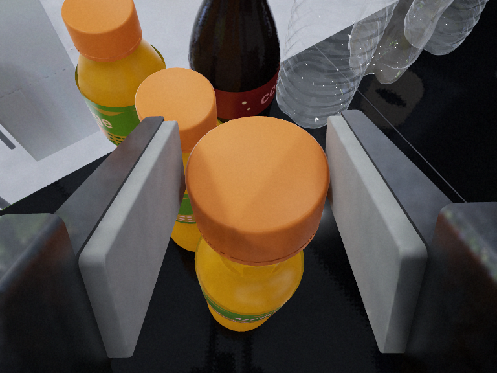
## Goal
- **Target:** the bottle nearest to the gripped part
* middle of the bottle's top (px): (255, 230)
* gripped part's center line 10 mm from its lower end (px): (257, 185)
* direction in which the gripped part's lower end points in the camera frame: [0.03, 0.53, 0.85]
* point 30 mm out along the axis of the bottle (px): (263, 197)
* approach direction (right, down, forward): [-0.05, 0.41, 0.91]
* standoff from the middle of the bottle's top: 35.2 mm
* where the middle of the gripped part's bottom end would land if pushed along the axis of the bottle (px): (250, 244)
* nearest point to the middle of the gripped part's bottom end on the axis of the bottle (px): (265, 189)
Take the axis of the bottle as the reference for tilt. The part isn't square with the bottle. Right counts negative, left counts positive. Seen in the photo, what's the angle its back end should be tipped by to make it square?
-6°
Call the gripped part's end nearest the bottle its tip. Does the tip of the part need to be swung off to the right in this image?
No.
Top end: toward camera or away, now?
away
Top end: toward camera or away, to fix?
toward
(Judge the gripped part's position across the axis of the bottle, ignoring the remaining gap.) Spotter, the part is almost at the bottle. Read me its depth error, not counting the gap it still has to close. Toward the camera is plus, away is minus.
+5.1 mm
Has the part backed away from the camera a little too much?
No
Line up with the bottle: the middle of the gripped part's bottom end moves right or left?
right
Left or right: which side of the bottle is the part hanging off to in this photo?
left
